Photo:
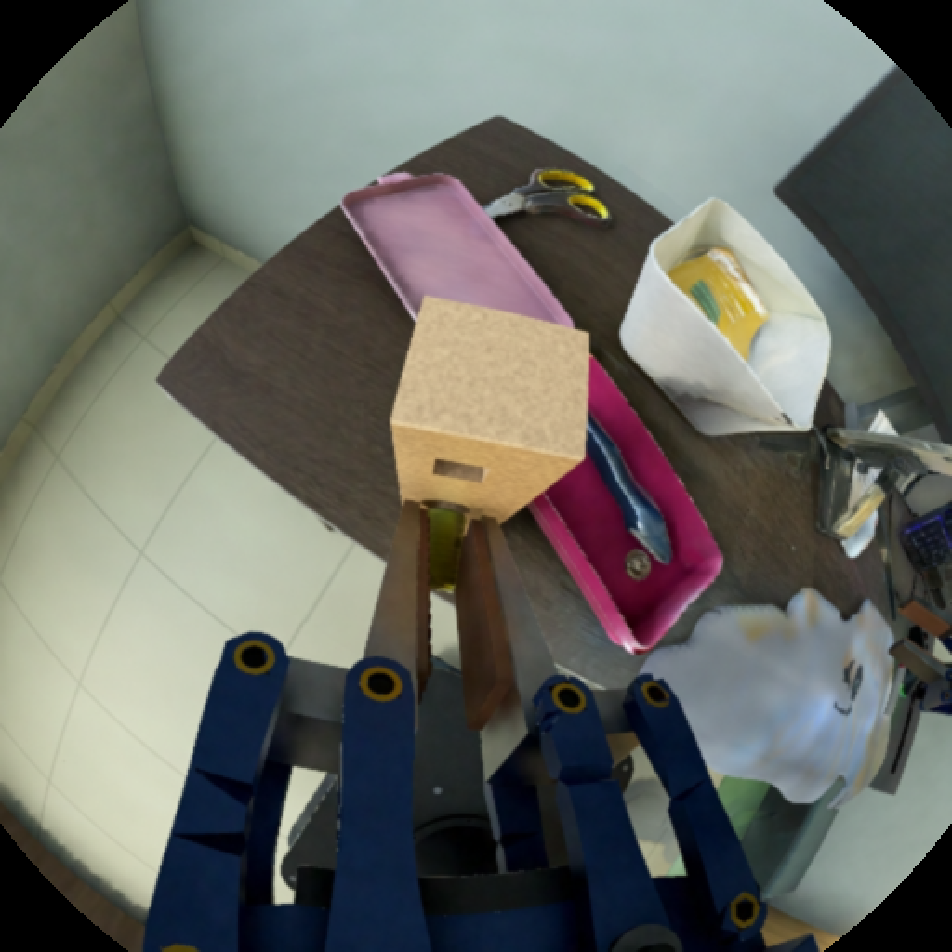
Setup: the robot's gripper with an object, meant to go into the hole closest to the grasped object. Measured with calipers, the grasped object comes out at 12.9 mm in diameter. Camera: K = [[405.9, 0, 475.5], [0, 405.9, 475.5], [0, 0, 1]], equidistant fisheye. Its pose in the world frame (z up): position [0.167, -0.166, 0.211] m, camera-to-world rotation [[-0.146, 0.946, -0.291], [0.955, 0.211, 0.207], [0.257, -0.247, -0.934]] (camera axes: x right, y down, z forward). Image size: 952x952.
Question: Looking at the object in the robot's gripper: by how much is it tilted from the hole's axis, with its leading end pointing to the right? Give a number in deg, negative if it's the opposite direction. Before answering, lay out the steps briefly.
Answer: Leading end at (445, 512)
20 mm back along its center line: (434, 579)
If it were straight, that would be at (434, 579)
The difference has a component of 0.1 px to the right
At about 3.5 px/mm, that's 0.1 / 3.5 = 0.0 mm
Its rear end leans asin(0.0 / 20) = 0° that way
So: 0
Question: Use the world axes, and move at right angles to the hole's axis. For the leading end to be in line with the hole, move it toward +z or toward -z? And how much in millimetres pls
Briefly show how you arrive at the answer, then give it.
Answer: Move to the right ≈ -0.1 mm, along [0.00, 0.99, 0.16]
Move further from the camera ≈ -1.9 mm, along [0.00, 0.16, -0.99]
z: -0.1 × 0.16 + -1.9 × -0.99 = 1.9 mm
So: 1.9 mm +z
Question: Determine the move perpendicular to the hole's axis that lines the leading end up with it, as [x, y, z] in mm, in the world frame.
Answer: [0.0, -0.4, 1.9]
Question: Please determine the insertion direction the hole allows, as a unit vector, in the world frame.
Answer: [-1.00, 0.00, 0.00]
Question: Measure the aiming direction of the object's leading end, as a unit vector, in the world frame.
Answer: [-1.00, 0.00, -0.01]
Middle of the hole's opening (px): (446, 506)
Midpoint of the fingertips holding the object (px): (442, 546)
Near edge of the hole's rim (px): (447, 501)
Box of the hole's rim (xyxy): [420, 499, 472, 513]
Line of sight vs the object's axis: 78 deg
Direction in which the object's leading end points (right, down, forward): [0.14, -0.94, 0.30]
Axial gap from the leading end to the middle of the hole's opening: 1.3 mm
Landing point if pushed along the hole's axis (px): (446, 508)
